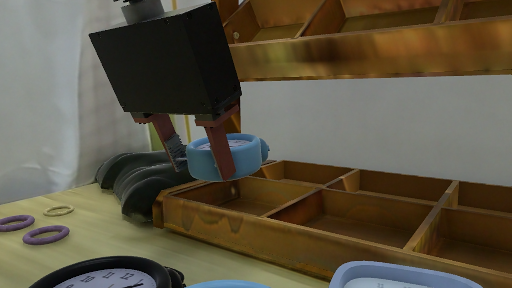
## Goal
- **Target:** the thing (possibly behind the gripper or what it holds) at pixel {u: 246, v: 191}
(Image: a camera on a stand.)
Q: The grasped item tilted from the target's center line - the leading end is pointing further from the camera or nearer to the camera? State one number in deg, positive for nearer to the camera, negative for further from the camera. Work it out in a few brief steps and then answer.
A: If it were straight, the grasped item would be seen about 77° from end-on
It's seen about 73° from end-on
Its top leans 77 - 73 = 4° nearer to the camera, so its leading end points further from the camera
So: -4

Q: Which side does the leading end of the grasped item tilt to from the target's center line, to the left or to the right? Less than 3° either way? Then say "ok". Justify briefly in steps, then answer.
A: Leading end at (226, 171)
10 mm back along its center line: (225, 163)
If it were straight, that would be at (226, 163)
The difference has a component of 0.7 px to the left
At about 0.84 px/mm, that's 0.7 / 0.84 = 0.8 mm
Its top leans asin(0.8 / 10) = 5° that way, so its leading end points to the right
So: right

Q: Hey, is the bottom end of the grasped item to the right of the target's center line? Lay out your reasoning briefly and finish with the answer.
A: Leading end at (226, 171), target at (246, 191)
Gap along the axis ≈ 19.8 mm
Pushed straight in, it lands at (226, 187)
Its miss has a component of 19.3 px to the left
Scale that way ≈ 0.84 px/mm
Offset = 19.3 / 0.84 = 23.0 mm
So: no

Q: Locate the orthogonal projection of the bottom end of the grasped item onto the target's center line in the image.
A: (245, 174)
